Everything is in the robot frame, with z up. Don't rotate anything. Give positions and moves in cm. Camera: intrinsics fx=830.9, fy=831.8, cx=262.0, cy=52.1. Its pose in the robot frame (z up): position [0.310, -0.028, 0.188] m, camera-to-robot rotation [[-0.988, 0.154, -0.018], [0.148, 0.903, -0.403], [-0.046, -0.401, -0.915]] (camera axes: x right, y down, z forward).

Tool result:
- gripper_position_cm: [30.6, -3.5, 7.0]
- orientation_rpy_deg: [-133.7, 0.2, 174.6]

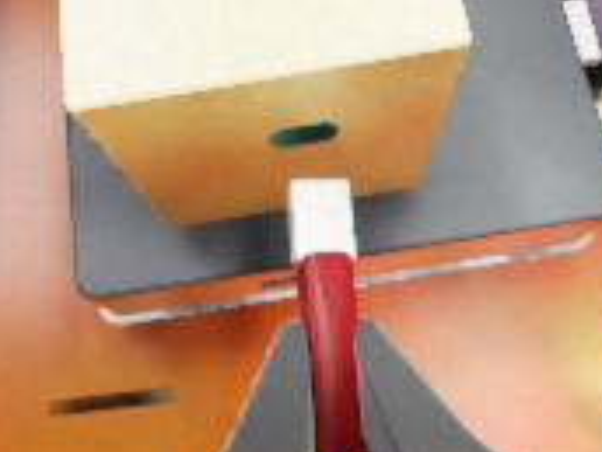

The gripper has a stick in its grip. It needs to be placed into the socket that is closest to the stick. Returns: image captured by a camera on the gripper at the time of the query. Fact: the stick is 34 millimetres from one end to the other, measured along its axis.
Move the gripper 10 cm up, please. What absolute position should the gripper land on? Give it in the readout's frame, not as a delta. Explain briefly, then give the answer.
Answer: Now at [30.6, -3.5, 7.0]
Move by [0.0, 0.0, 10.0]
x: 30.6 + 0.0 = 30.6
y: -3.5 + 0.0 = -3.5
z: 7.0 + 10.0 = 17.0
Answer: [30.6, -3.5, 17.0]
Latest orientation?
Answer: [-133.7, 0.2, 174.6]
